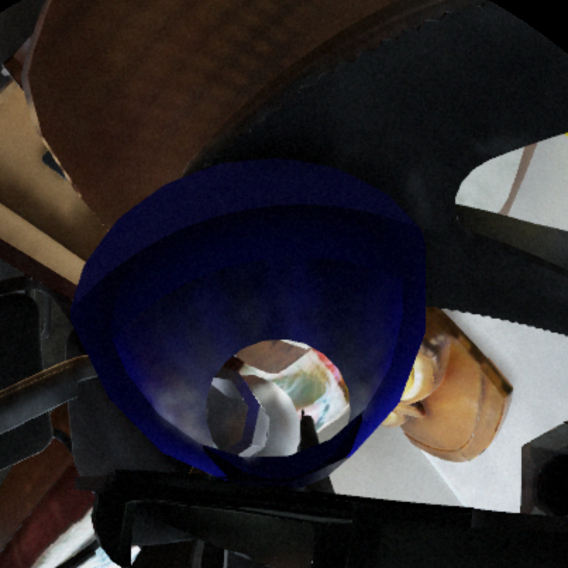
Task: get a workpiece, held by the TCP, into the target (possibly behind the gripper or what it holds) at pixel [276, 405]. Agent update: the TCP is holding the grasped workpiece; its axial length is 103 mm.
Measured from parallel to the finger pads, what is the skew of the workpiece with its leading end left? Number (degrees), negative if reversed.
1
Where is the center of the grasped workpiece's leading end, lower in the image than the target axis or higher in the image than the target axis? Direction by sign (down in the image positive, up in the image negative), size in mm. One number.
-1.1
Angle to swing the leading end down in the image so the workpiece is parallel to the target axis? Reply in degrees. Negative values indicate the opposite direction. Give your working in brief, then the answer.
Leading end at x=207, y=415
50 mm back along its center line: x=254, y=433
If it were straight, that would be at x=254, y=461
The difference has a component of 27.1 px up in the image
At about 3.6 px/mm, that's 27.1 / 3.6 = 7.5 mm
Its rear end leans asin(7.5 / 50) = 9° that way, so its leading end points down in the image
Final answer: -9
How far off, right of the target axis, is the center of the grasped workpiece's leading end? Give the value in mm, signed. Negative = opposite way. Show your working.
Leading end at x=207, y=415, target at x=276, y=405
Gap along the axis ≈ 7.2 mm
Pushed straight in, it lands at x=190, y=399
Its miss has a component of 86.9 px left
Scale that way ≈ 9.29 px/mm
Offset = 86.9 / 9.29 = 9.4 mm
Final answer: -9.4
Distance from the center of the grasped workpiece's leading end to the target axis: 9.4 mm
